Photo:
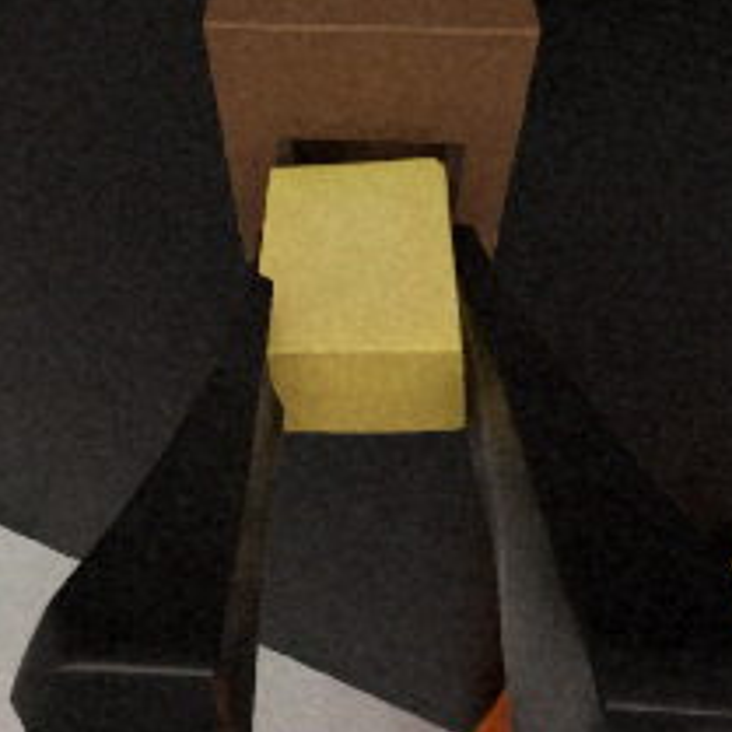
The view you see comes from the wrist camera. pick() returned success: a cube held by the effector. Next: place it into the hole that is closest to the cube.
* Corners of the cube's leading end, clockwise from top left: [268, 166], [444, 154], [451, 249], [298, 257]
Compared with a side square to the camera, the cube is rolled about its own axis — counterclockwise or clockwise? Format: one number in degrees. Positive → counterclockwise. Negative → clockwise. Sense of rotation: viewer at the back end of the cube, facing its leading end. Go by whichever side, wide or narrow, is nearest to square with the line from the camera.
6
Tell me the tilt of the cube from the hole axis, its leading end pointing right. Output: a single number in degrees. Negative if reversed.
-2
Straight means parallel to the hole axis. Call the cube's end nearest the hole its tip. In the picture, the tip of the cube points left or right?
left
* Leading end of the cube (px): [365, 210]
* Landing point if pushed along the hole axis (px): [365, 191]
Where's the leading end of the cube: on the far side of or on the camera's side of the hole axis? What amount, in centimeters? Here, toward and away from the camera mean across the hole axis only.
Camera's side, 0.17 cm
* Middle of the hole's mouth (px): [367, 196]
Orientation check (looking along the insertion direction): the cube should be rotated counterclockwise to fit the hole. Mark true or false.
False
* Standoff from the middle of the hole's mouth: 0.45 cm
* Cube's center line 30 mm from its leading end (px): [367, 363]
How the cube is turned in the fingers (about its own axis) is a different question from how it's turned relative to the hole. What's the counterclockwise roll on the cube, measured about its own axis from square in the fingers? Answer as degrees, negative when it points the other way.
8
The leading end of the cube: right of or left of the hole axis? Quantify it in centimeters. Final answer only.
Left, 0.05 cm
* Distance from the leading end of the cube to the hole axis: 0.17 cm
